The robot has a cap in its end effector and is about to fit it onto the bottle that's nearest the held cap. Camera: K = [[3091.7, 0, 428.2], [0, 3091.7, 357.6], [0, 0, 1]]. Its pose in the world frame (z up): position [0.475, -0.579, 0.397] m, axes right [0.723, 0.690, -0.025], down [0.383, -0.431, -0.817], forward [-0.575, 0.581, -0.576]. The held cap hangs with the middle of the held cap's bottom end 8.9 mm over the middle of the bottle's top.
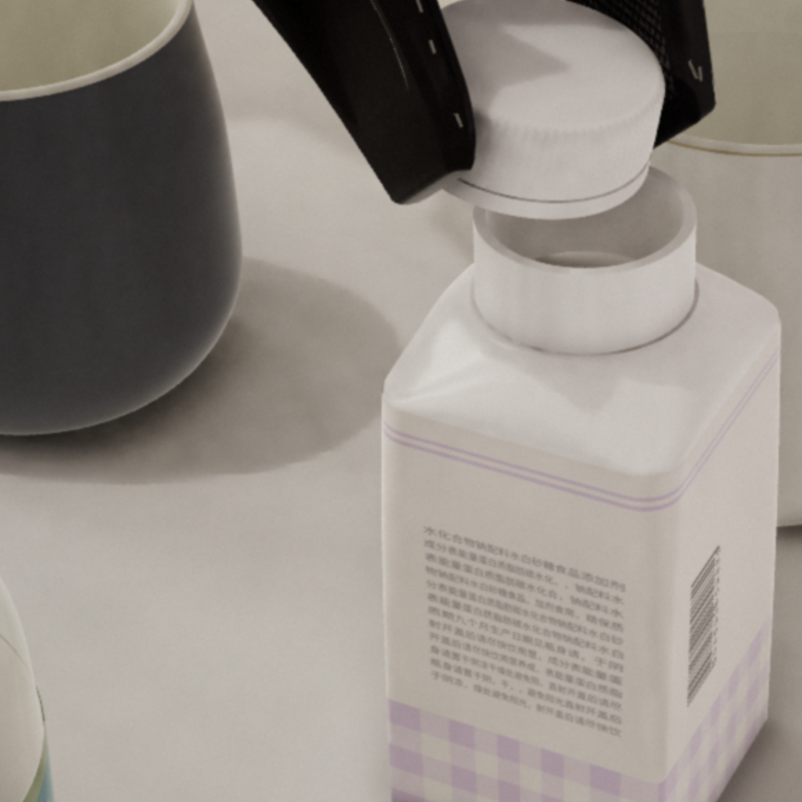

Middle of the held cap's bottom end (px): (523, 142)
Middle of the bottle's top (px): (584, 212)
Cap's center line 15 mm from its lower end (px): (538, 67)
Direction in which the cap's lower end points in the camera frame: [-0.14, 0.77, 0.62]
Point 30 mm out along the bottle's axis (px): (585, 54)
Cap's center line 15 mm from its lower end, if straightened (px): (523, 63)
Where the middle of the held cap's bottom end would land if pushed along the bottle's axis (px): (524, 188)
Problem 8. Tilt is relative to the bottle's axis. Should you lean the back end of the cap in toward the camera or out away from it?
away
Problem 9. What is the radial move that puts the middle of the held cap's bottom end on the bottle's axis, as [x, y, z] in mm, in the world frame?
[12.5, 1.0, 0.0]
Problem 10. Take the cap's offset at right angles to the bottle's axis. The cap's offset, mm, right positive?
-10.0 mm
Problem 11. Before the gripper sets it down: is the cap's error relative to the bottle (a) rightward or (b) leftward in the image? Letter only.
b
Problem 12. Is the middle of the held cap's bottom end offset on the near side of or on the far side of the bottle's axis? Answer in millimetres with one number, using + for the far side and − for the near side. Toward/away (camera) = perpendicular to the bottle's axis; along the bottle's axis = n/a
7.6
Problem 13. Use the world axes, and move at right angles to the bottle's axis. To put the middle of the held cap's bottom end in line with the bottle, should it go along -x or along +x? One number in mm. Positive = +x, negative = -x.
12.5
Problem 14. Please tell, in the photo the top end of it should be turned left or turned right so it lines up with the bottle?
left
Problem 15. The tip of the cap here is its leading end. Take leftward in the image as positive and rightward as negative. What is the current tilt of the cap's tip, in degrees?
10°
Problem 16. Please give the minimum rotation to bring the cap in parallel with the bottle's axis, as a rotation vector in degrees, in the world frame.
[4, -9, 0]
